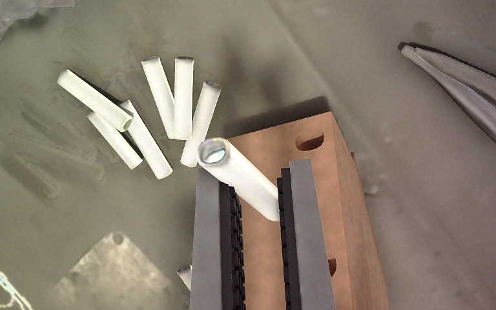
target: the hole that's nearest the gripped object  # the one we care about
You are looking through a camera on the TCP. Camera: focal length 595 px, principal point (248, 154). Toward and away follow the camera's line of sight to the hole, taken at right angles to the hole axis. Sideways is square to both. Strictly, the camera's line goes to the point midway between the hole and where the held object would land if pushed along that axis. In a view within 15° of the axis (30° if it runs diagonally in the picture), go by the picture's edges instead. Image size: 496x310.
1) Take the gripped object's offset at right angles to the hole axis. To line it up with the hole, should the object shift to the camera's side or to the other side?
the other side
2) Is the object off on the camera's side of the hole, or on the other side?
the camera's side
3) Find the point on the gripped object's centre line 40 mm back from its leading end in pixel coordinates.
(212, 151)
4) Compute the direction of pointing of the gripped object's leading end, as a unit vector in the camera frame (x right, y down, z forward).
[0.37, 0.37, 0.85]
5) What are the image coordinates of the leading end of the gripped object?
(279, 209)
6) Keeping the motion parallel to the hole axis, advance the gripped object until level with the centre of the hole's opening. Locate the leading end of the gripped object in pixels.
(324, 277)
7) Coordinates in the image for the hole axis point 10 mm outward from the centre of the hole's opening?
(309, 251)
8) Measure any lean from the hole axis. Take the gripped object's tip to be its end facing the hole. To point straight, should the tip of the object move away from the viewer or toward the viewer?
toward
